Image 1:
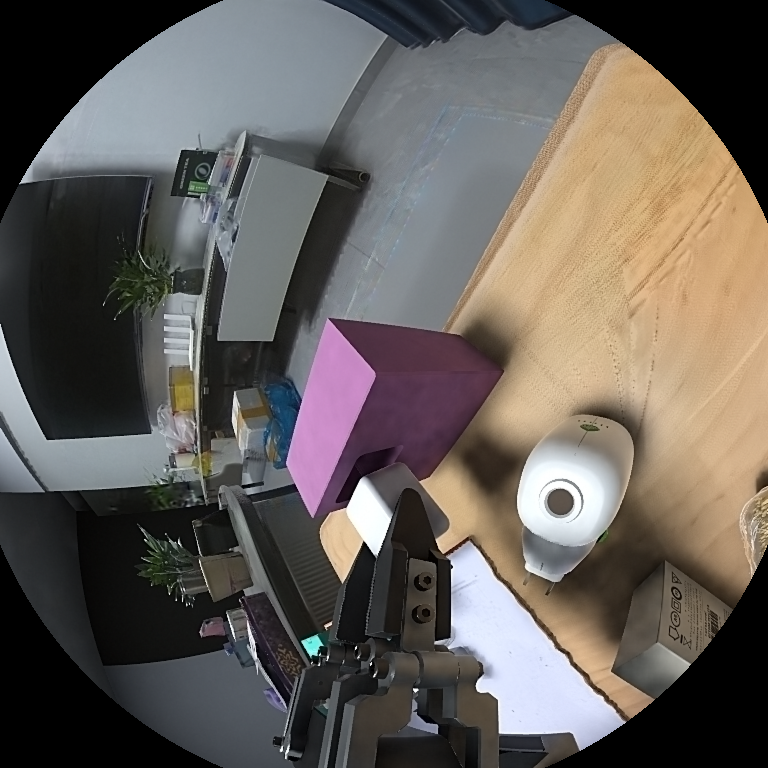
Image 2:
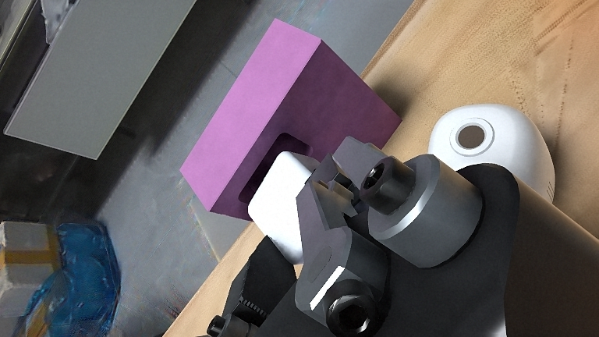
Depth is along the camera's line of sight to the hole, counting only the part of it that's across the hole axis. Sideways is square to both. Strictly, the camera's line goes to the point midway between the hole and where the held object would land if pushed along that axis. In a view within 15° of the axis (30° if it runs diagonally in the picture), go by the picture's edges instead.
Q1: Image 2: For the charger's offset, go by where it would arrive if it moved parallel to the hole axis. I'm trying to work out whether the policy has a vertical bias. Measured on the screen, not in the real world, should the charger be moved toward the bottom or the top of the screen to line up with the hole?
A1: Top

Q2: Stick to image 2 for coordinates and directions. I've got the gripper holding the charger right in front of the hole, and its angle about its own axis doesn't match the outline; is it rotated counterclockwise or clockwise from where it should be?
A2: It's rotated 8° counterclockwise from where it should be.

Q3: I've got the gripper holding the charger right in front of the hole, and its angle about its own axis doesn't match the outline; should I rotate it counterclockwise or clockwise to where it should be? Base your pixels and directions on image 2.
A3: Rotate it 8° clockwise.

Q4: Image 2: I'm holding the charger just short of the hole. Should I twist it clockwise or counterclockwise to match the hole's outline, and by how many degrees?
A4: Clockwise, 8 degrees.

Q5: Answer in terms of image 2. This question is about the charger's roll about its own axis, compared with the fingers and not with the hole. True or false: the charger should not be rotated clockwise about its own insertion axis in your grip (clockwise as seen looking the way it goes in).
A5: False

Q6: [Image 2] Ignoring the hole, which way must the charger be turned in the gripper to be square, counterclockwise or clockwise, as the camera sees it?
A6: It must be turned clockwise in the gripper.

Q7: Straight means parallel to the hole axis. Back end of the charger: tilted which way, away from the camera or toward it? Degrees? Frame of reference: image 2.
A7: Away from the camera, 4°
